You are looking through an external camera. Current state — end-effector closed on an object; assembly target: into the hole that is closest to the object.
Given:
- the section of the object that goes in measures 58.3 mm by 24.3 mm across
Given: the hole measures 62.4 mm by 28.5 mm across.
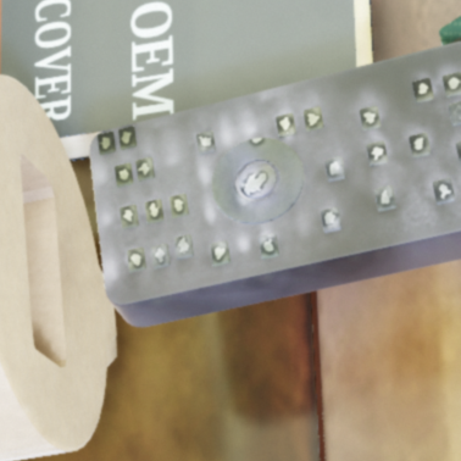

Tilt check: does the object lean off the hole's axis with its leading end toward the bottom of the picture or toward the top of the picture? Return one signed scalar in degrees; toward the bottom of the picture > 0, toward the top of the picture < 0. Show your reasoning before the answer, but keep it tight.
Leading end at (106, 233)
50 mm back along its center line: (269, 196)
If it were straight, that would be at (268, 200)
The difference has a component of 4.0 px toward the top of the picture
At about 3.42 px/mm, that's 4.0 / 3.42 = 1.2 mm
Its rear end leans asin(1.2 / 50) = 1° that way, so its leading end points toward the bottom of the picture
Answer: 1
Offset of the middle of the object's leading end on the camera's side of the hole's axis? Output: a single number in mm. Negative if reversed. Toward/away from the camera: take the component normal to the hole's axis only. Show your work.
Leading end at (106, 233), hole at (43, 262)
Gap along the axis ≈ 19.5 mm
Pushed straight in, it lands at (46, 246)
Its miss has a component of 6.2 px further from the camera
Scale that way ≈ 1.04 px/mm
Offset = 6.2 / 1.04 = 6.0 mm
Answer: -6.0
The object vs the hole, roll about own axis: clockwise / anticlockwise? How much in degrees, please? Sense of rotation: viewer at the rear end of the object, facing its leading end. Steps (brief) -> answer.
Across its leading end, its midline runs from (97, 155) to (116, 315)
Matched to the hole, that would run from (96, 153) to (117, 317)
So it's rolled about 3° clockwise
Answer: clockwise, 3 degrees
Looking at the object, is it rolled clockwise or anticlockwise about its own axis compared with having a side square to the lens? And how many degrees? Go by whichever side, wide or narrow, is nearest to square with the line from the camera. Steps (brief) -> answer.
Across its leading end, its midline runs from (97, 155) to (116, 315)
Square to the camera, that would run from (86, 146) to (126, 320)
So it's rolled about 26° clockwise
Answer: clockwise, 26 degrees
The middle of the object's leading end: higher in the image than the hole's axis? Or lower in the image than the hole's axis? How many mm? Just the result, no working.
higher, 4.5 mm
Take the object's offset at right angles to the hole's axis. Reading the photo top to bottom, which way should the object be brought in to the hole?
Toward the bottom
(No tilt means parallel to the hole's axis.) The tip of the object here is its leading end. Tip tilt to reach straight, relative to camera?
3° away from the camera.
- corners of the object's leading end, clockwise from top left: (86, 139), (108, 170), (127, 328), (105, 302)
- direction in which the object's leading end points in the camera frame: [-0.93, 0.21, 0.30]
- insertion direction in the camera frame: [-0.92, 0.18, 0.35]
